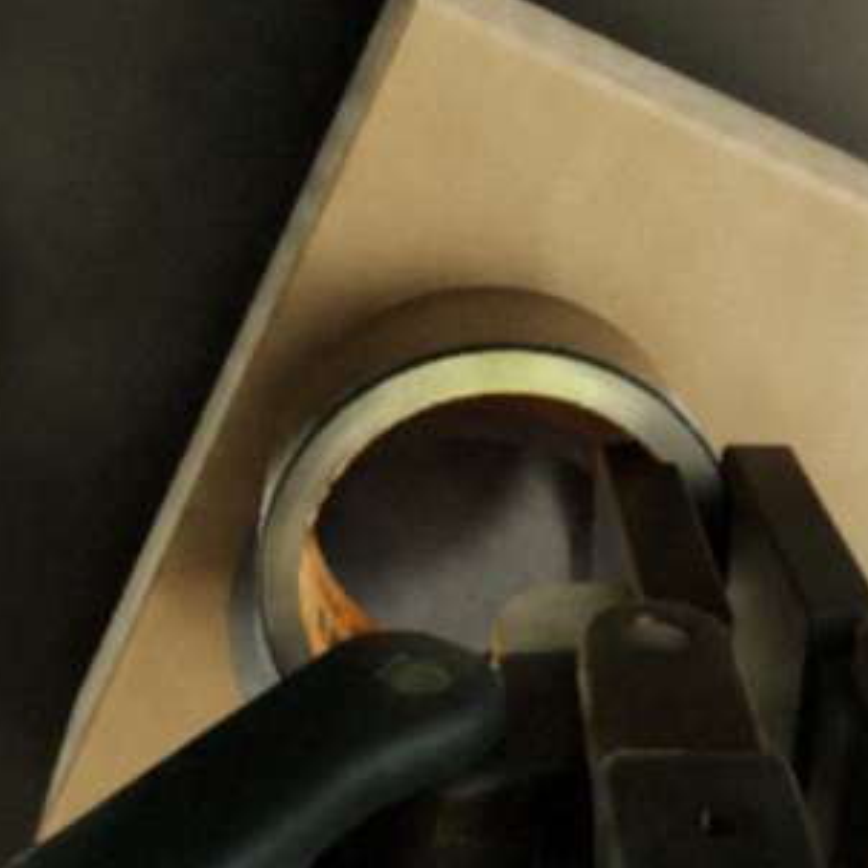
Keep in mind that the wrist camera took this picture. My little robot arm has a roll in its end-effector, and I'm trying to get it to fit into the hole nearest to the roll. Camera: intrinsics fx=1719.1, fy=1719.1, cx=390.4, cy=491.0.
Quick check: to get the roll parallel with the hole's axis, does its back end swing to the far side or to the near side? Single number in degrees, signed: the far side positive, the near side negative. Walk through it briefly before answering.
If it were straight, the roll would be seen about 25° from end-on
It's seen about 19° from end-on
Its back end leans 25 - 19 = 6° to the near side, so its leading end points to the far side
Answer: 6

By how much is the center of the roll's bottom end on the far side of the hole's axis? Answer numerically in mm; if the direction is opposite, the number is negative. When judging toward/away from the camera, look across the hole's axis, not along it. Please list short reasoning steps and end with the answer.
Leading end at (480, 493), hole at (464, 629)
Gap along the axis ≈ 4.8 mm
Pushed straight in, it lands at (477, 476)
Its miss has a component of 151.2 px to the near side
Scale that way ≈ 7.74 px/mm
Offset = 151.2 / 7.74 = 19.5 mm
Answer: -19.5

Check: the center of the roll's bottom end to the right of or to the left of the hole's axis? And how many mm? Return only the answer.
Right, 3.5 mm

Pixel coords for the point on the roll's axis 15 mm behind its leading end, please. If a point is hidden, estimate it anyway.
(488, 542)

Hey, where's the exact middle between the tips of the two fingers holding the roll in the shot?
(685, 533)

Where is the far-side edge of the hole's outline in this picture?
(484, 802)

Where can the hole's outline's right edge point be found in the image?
(673, 607)

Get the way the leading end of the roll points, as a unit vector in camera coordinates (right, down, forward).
[0.00, -0.33, 0.94]

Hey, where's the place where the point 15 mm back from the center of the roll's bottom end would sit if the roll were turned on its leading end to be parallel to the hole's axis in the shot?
(488, 554)

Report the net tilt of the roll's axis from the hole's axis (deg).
5°
